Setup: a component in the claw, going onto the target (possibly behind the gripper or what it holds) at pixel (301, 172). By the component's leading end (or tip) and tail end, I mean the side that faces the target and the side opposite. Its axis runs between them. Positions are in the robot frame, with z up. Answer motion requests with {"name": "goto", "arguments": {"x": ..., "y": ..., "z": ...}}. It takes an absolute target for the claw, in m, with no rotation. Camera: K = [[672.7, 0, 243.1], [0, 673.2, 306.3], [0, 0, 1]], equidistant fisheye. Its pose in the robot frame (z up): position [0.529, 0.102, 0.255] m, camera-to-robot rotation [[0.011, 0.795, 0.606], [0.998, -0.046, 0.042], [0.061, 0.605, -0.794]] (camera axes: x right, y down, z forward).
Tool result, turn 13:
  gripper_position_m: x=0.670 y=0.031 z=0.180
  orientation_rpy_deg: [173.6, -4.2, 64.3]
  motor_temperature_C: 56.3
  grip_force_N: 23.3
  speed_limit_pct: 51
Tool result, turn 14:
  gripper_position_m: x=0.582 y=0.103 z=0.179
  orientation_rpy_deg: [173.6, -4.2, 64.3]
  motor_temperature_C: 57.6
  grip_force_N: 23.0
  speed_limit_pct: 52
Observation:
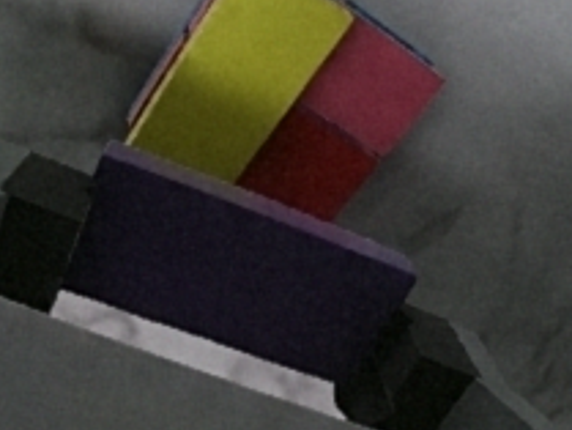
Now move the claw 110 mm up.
{"name": "goto", "arguments": {"x": 0.582, "y": 0.103, "z": 0.289}}

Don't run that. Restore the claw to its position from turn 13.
{"name": "goto", "arguments": {"x": 0.670, "y": 0.031, "z": 0.180}}
